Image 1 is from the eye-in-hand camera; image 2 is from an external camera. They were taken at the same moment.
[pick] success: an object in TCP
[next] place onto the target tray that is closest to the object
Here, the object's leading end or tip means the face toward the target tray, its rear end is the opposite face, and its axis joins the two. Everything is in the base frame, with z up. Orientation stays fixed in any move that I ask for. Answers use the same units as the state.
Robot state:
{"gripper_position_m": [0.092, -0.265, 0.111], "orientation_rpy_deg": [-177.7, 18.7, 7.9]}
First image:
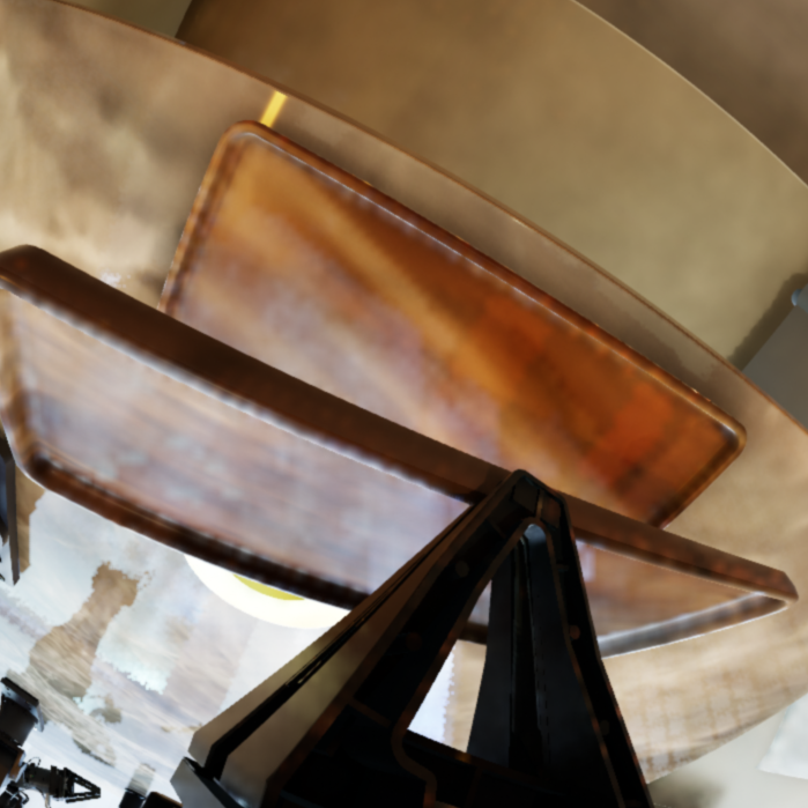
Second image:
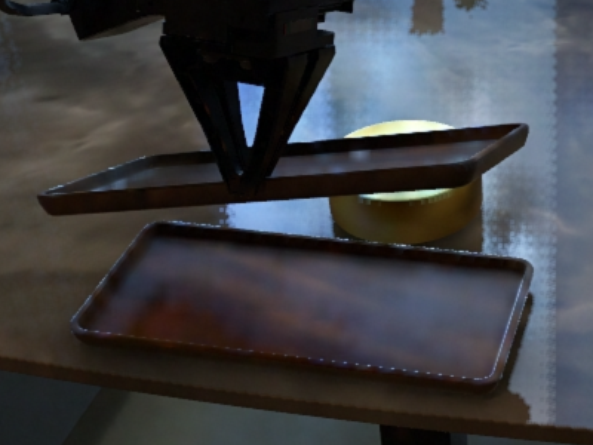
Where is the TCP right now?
[0.092, -0.265, 0.111]
